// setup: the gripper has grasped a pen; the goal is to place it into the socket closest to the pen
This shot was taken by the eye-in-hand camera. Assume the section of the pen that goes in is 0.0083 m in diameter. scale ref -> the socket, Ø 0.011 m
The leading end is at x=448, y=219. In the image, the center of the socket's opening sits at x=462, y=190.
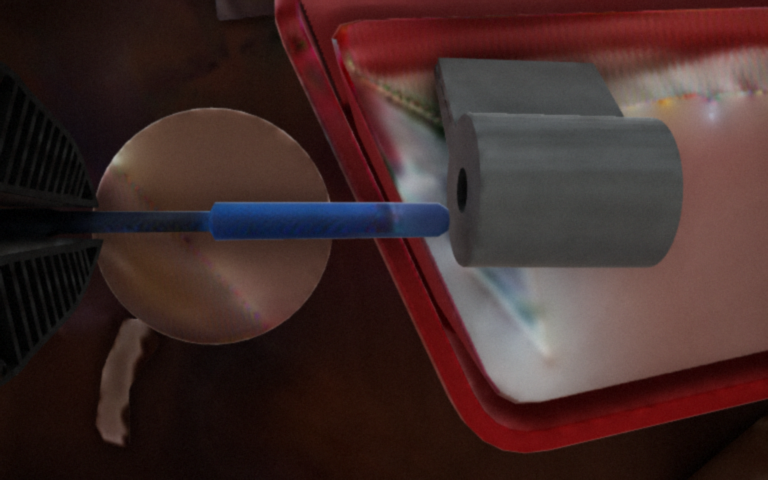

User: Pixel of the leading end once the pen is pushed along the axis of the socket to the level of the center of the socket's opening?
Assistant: x=466, y=220
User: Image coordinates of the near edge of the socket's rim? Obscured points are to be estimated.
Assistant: x=467, y=189
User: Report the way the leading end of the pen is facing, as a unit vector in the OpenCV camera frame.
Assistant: [1.00, -0.01, 0.04]
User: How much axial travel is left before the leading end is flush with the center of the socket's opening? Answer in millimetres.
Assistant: 4.4 mm
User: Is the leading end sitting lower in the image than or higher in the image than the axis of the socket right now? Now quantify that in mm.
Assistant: Lower, 7.0 mm
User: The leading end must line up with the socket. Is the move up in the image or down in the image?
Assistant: Up
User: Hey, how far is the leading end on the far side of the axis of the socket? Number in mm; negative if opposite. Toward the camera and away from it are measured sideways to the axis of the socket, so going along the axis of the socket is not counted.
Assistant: -5.6
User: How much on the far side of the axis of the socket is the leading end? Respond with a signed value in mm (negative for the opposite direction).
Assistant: -5.6
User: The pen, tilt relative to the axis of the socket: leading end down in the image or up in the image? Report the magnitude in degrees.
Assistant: Up, 1.1°
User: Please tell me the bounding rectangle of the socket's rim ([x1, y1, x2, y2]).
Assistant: [457, 167, 467, 212]
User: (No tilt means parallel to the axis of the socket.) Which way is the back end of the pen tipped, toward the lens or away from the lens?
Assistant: Away from the lens
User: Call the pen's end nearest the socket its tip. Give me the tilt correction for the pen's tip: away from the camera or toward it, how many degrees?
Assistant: Away from the camera, 4.5°
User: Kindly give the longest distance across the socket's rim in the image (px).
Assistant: 45 px
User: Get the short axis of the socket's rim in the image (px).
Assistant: 10 px
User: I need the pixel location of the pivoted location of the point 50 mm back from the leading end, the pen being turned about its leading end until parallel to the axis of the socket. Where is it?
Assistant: x=228, y=217
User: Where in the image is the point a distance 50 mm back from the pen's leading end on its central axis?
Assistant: x=230, y=221
